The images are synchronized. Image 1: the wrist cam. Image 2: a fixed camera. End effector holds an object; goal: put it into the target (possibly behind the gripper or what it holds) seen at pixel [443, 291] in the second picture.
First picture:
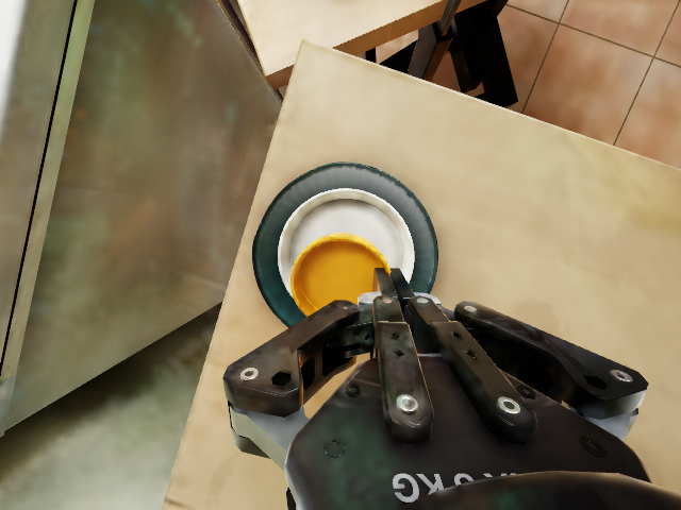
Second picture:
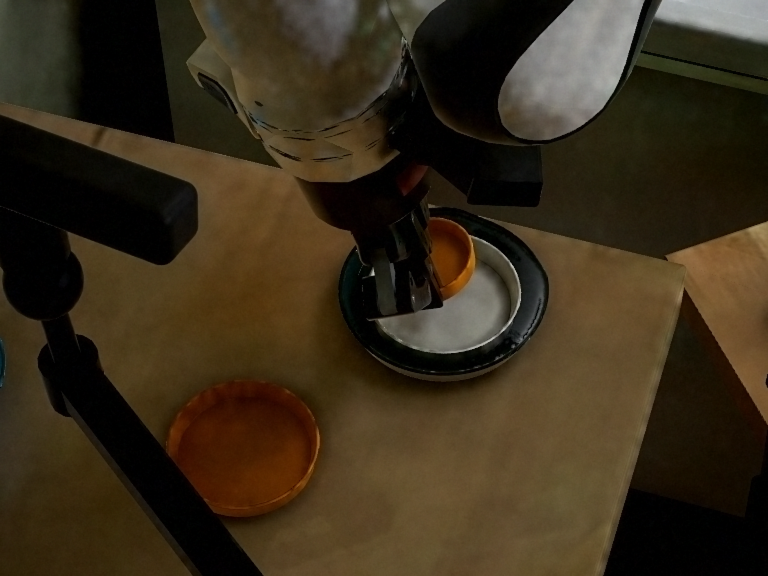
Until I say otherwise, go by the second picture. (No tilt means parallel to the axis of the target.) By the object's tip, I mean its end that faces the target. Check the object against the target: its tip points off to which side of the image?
Right
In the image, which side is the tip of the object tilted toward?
Right
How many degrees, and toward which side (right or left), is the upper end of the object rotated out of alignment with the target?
12.5° to the left
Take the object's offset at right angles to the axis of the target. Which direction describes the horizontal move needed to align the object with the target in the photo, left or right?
Right
